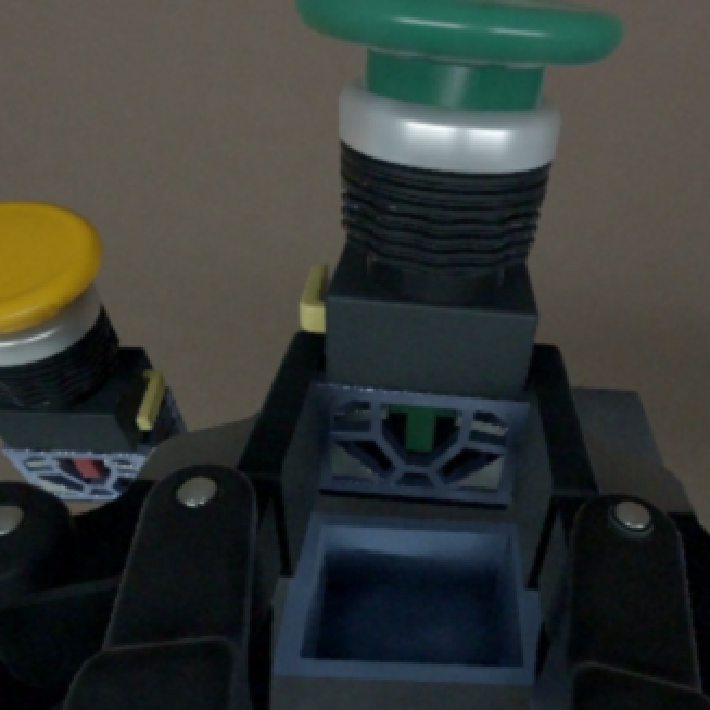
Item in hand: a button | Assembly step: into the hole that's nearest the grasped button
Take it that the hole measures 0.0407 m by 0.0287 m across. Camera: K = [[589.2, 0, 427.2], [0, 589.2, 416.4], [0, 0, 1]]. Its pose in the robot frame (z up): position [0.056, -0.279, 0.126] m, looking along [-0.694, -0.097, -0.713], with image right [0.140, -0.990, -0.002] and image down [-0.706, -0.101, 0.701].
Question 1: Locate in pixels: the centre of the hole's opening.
(414, 590)

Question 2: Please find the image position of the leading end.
(415, 466)

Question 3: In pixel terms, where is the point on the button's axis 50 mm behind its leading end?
(440, 215)

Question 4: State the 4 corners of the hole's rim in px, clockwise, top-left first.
(321, 525), (510, 535), (524, 668), (299, 658)

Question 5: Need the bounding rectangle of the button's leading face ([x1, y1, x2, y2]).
[318, 425, 507, 513]

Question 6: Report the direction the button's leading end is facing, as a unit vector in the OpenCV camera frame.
[-0.08, 0.79, 0.60]

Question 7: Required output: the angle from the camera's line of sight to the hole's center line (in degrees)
29°

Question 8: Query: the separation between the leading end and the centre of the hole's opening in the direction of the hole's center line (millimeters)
16.9 mm

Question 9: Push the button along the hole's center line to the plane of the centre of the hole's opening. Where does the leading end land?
(411, 516)

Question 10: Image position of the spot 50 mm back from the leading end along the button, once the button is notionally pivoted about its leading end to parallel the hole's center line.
(437, 232)

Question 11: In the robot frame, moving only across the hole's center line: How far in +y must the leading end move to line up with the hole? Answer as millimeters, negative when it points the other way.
-1.1

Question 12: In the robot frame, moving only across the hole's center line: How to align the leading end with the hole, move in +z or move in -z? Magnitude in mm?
+z, 17.9 mm

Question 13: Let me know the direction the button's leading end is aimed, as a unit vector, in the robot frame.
[-0.99, -0.06, 0.13]

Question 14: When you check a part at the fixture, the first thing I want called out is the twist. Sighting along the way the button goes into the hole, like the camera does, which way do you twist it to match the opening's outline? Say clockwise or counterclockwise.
counterclockwise

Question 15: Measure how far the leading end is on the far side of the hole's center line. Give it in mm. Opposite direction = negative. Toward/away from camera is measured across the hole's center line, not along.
17.7

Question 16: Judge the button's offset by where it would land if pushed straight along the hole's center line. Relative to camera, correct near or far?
Near

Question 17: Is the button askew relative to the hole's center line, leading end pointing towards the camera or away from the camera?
towards

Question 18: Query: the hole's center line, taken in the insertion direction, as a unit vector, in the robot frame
[-1.00, -0.07, 0.00]
